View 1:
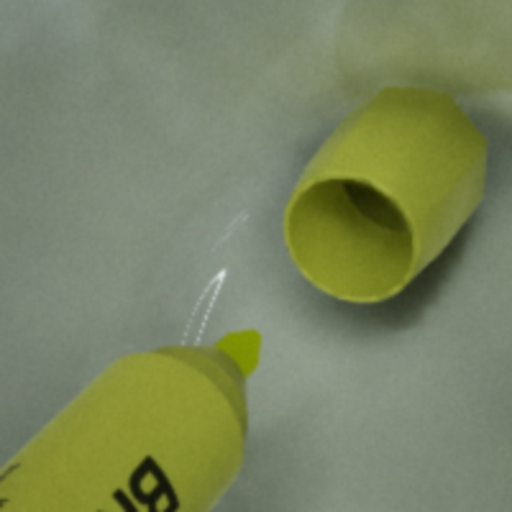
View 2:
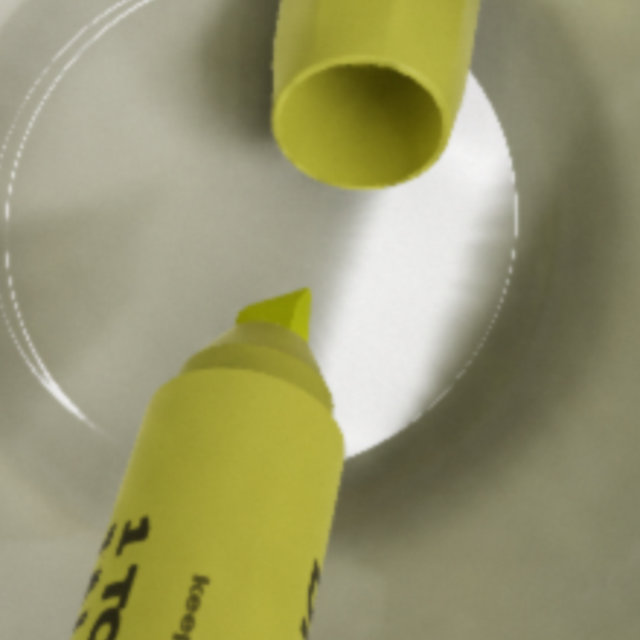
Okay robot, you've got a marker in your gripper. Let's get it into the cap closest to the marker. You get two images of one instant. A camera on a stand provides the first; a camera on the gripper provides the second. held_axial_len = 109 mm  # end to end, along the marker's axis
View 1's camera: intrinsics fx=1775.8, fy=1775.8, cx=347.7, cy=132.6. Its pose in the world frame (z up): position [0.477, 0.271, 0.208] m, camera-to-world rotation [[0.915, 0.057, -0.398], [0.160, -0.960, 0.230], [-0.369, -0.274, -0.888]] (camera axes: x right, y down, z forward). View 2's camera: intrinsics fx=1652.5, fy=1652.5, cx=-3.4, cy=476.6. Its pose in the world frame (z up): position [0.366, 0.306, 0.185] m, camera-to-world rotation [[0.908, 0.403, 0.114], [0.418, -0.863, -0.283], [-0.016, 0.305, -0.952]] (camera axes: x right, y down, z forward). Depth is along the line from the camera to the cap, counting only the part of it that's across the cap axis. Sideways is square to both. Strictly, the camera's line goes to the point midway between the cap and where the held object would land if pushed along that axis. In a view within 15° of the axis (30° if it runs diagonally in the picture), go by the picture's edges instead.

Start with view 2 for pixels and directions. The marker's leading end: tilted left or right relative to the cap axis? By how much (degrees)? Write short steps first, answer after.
Leading end at (288, 291)
30 mm back along its center line: (212, 580)
If it were straight, that would be at (235, 589)
The difference has a component of 24.0 px left
At about 13.68 px/mm, that's 24.0 / 13.68 = 1.8 mm
Its rear end leans asin(1.8 / 30) = 3° that way, so its leading end points right
Answer: Right, 3°
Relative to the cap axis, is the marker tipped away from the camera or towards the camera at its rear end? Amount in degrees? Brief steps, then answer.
If it were straight, the marker would be seen about 48° from end-on
It's seen about 47° from end-on
Its rear end leans 48 - 47 = 1° towards the camera, so its leading end points away from the camera
Answer: Towards, 1°
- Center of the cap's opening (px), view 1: (350, 238)
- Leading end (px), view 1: (247, 341)
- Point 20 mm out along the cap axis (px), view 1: (281, 326)
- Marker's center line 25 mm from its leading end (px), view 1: (121, 478)
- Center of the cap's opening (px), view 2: (360, 127)
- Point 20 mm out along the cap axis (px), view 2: (334, 288)
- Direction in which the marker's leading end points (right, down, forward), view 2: [0.29, -0.77, 0.56]
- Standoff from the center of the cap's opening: 21.2 mm
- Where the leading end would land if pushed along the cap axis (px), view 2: (318, 121)
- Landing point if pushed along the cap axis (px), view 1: (322, 248)
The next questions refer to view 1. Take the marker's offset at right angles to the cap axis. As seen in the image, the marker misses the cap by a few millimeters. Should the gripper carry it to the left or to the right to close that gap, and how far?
To the right, 1.8 mm
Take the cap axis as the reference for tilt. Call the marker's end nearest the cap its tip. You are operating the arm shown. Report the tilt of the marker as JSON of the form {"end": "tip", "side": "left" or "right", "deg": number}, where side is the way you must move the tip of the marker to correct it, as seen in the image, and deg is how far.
{"end": "tip", "side": "left", "deg": 3}
